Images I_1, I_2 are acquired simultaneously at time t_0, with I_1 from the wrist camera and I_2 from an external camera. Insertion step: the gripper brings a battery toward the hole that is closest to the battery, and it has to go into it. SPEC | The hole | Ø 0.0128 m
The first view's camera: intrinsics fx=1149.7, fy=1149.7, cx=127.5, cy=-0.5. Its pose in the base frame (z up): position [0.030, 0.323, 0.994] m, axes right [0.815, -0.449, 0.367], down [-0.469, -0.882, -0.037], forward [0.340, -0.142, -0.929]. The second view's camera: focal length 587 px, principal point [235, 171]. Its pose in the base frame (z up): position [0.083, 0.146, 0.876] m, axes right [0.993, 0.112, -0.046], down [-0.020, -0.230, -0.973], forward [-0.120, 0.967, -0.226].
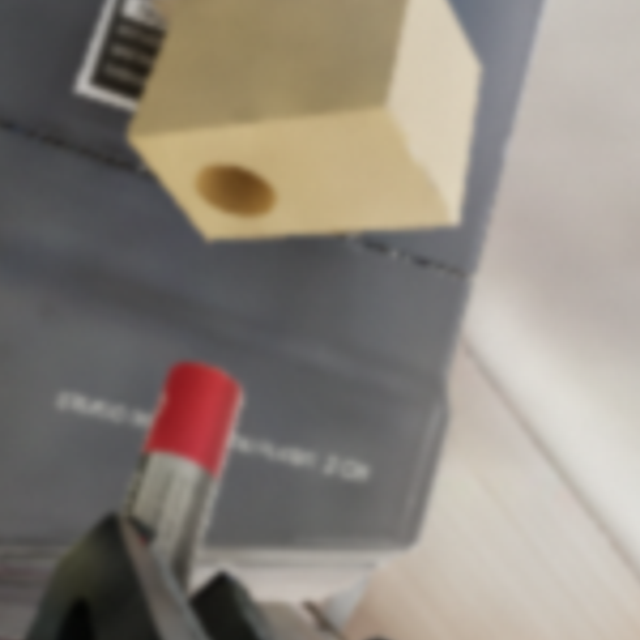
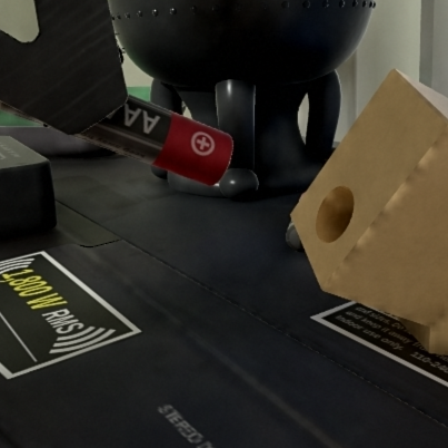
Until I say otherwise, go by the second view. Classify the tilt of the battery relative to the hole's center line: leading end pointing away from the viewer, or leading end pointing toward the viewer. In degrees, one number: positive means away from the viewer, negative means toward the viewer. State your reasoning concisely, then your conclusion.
If it were straight, the battery would be seen about 68° from end-on
It's seen about 69° from end-on
Its tail end leans 69 - 68 = 1° away from the viewer, so its leading end points toward the viewer
Final answer: -1
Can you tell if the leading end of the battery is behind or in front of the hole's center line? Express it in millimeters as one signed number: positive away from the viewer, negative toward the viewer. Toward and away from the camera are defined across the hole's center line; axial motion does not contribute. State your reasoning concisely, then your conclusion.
The second view: leading end at [226, 163], hole at [334, 214]
The first view: leading end at [209, 372], hole at [235, 191]
Let g be the gap along the axis, d the offset away from the second view's camera, and s the offset downward in the second view
s ≈ -1.3 mm
In the second view it looks 21.9 mm out along the axis: 0.84 g + 0.54 d = 21.9
In the first view it looks 3.7 mm across the axis (right is positive): -0.88 d - 0.48 s = 3.7
Solving: g = 28.3 mm, d = -3.5 mm
Final answer: -3.5
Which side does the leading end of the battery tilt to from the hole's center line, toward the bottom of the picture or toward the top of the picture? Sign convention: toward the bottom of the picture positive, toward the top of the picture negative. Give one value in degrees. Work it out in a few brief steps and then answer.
Leading end at [226, 163]
20 mm back along its center line: [126, 124]
If it were straight, that would be at [128, 122]
The difference has a component of 2.7 px toward the bottom of the picture
At about 5.73 px/mm, that's 2.7 / 5.73 = 0.5 mm
Its tail end leans asin(0.5 / 20) = 1° that way, so its leading end points toward the top of the picture
Final answer: -1
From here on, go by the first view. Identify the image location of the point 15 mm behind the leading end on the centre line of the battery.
[176, 480]
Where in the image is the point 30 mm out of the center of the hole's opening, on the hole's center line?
[180, 372]
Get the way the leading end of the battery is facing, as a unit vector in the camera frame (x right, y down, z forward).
[0.33, -0.70, 0.63]
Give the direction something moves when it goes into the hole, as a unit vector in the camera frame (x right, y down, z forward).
[0.30, -0.70, 0.65]
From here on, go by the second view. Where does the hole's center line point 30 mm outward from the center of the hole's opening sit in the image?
[210, 164]
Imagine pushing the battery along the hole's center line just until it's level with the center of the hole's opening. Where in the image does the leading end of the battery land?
[345, 211]
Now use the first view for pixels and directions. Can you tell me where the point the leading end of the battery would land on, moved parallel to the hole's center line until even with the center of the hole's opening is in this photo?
[258, 200]
